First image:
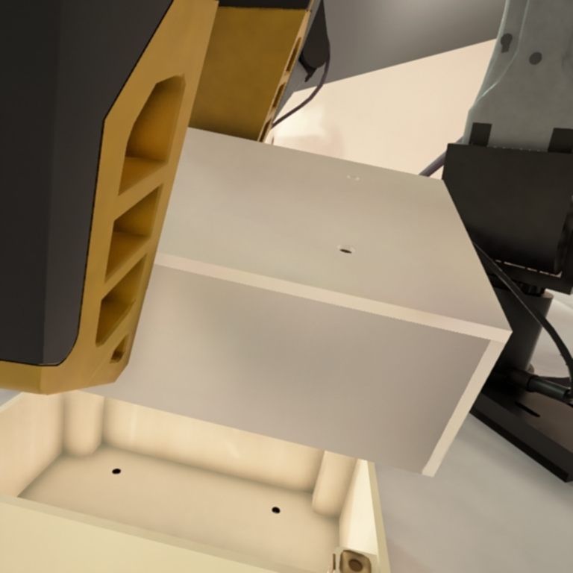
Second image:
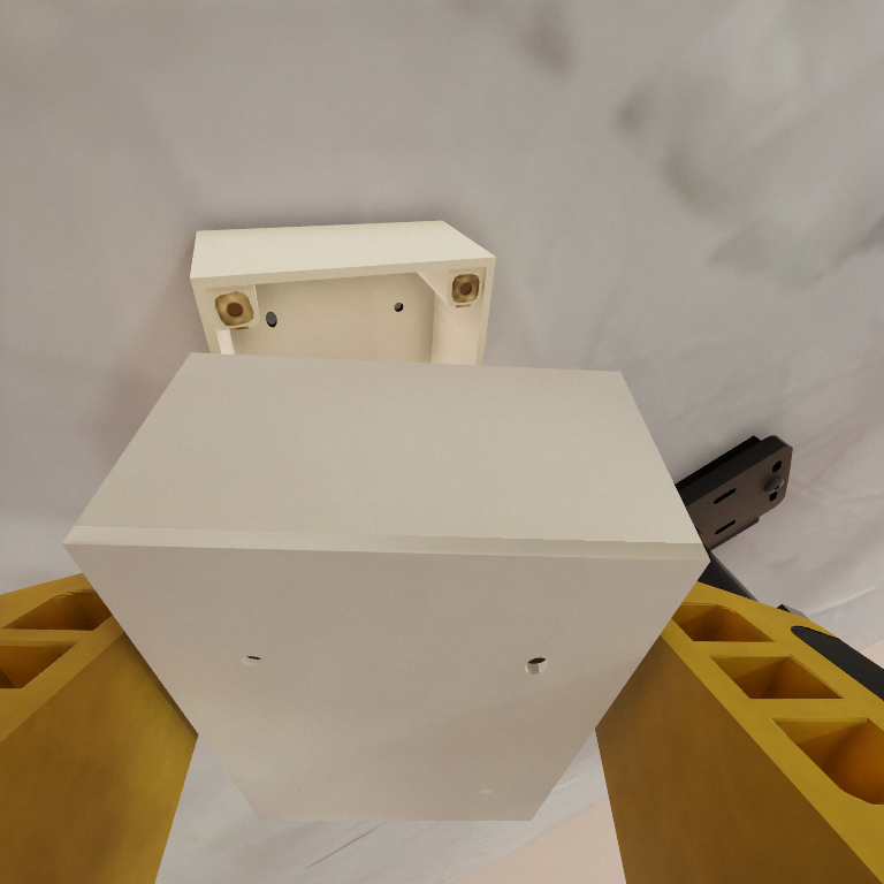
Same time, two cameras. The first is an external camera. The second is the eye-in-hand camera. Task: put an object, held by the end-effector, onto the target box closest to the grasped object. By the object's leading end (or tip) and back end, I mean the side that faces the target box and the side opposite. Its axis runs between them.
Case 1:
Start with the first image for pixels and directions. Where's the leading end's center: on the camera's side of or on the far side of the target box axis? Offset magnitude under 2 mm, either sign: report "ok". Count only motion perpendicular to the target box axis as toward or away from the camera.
ok
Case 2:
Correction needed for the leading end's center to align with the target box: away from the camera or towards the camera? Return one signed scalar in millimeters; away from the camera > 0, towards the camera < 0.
0.9
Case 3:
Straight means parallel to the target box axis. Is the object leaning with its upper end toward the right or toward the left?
Its upper end is leaning toward the left.
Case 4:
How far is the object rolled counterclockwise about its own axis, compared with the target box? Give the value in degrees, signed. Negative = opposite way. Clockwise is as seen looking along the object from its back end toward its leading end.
0
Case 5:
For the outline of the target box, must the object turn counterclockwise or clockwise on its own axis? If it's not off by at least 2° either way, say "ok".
ok
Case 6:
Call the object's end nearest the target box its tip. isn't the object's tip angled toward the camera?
no
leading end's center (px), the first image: [208, 308]
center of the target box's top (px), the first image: [189, 441]
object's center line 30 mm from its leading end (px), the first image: [215, 202]
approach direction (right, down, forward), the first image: [-0.18, 0.95, 0.25]
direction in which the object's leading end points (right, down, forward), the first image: [-0.15, 0.82, 0.56]
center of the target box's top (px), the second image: [367, 455]
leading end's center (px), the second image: [406, 569]
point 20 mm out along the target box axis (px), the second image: [385, 503]
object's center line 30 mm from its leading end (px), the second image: [398, 707]
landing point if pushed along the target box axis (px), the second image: [364, 456]
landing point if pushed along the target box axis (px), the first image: [188, 443]
